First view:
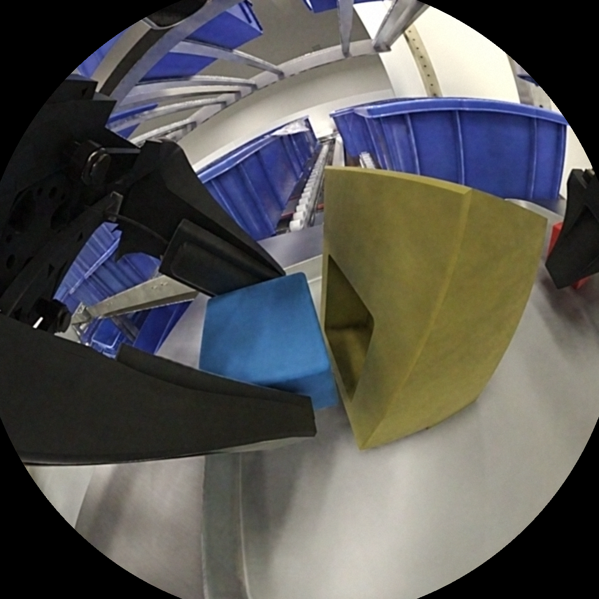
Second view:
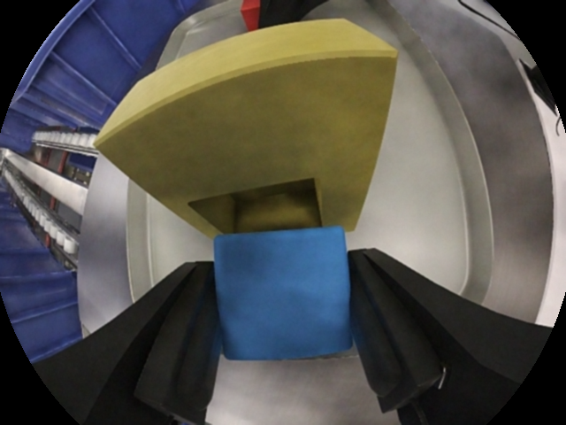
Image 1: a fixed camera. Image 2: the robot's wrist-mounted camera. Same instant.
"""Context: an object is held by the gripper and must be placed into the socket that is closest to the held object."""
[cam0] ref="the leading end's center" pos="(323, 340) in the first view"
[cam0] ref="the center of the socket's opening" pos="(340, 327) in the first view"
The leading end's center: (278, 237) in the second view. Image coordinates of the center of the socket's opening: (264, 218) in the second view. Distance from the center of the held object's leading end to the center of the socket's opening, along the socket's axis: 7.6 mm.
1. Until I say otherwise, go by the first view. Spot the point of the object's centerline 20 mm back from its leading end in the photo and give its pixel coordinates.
(268, 354)

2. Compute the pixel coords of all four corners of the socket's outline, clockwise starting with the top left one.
(328, 252), (375, 320), (350, 404), (323, 329)

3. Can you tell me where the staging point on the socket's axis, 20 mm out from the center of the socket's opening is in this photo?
(286, 334)

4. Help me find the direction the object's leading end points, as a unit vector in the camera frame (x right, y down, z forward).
[0.96, -0.26, -0.04]

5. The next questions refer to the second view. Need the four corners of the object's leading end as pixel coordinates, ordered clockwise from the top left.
(211, 234), (345, 224), (320, 239), (237, 245)

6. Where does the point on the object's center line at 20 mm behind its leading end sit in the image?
(283, 293)

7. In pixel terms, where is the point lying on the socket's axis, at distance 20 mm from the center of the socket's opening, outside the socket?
(267, 272)

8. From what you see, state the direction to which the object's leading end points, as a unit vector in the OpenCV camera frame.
[-0.08, -0.97, 0.24]

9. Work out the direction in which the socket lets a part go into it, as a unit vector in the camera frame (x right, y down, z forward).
[-0.08, -0.89, 0.45]

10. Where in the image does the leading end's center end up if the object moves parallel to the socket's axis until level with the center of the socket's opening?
(277, 218)

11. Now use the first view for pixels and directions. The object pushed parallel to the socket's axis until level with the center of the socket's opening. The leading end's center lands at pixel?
(344, 337)

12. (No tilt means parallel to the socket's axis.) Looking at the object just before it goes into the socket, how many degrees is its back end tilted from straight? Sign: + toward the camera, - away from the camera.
-11°

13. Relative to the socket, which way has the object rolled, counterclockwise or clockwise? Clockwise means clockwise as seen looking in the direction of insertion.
clockwise

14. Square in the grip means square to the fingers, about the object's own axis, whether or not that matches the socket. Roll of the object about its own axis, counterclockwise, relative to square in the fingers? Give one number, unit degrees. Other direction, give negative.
-1

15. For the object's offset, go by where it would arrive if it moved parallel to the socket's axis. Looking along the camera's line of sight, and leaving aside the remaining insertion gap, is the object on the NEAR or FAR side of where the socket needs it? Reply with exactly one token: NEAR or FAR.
NEAR

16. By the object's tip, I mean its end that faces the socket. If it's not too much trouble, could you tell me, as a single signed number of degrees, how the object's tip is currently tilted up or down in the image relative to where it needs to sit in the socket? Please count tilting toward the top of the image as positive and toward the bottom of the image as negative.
+7°

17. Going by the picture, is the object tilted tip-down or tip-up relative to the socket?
tip-up
